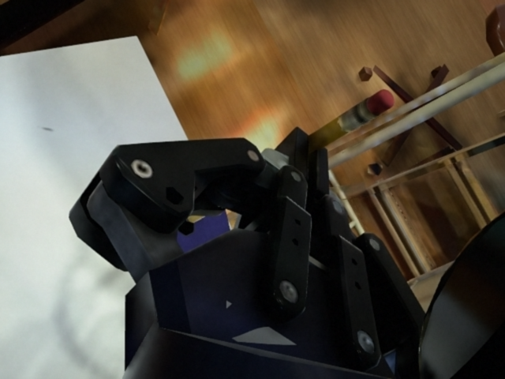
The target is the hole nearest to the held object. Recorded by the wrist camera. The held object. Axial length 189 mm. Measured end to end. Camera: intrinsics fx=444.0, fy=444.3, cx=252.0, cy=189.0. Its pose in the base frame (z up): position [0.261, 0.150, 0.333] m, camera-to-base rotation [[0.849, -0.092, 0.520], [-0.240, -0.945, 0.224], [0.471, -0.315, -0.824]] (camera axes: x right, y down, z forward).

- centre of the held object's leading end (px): (186, 220)
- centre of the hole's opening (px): (186, 226)
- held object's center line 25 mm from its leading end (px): (201, 211)
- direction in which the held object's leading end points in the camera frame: [-0.50, 0.29, 0.82]
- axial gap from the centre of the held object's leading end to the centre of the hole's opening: 12.1 mm
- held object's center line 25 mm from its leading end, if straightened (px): (200, 210)
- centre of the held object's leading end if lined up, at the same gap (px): (192, 222)
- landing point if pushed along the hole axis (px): (180, 225)
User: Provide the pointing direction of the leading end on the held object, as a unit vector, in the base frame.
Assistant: [-0.02, 0.03, -1.00]
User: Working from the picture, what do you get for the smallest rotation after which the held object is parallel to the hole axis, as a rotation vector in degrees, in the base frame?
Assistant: [-2, -1, 0]
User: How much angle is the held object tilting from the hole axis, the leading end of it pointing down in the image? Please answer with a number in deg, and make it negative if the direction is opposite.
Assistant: -1
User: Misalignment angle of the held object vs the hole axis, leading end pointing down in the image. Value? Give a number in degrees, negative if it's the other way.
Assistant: -1
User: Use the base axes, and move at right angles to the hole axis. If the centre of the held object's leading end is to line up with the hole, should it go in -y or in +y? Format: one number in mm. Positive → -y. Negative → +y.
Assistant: 1.6
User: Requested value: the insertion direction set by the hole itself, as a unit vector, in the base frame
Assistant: [0.00, 0.00, -1.00]
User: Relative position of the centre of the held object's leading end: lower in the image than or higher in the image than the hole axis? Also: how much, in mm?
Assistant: 0.6 mm higher
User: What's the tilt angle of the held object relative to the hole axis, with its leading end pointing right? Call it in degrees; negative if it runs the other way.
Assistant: -2
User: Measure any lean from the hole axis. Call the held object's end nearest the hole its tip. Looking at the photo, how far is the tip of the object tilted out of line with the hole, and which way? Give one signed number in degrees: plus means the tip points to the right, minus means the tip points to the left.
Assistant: -2°
